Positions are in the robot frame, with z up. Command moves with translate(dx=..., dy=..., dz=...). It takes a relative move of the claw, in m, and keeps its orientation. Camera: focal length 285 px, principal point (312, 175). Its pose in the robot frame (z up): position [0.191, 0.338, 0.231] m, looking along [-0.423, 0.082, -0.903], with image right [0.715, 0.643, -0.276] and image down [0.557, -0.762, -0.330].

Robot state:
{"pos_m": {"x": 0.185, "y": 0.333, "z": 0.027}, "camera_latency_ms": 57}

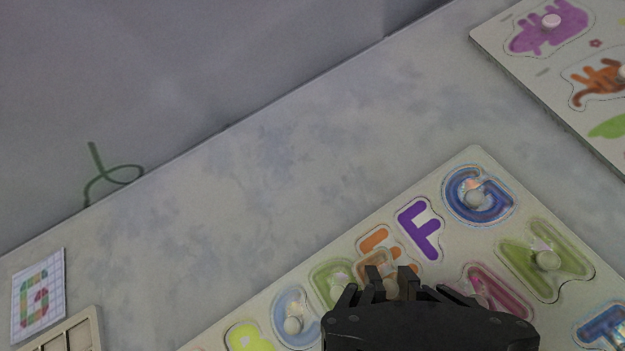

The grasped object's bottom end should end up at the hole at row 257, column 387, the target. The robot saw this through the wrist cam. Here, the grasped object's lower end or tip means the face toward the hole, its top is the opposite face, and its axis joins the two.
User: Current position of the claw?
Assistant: {"x": 0.185, "y": 0.333, "z": 0.027}

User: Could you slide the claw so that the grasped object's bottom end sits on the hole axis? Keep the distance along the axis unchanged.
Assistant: translate(dx=-0.011, dy=0.015, dz=0.000)

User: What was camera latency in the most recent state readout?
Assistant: 57 ms
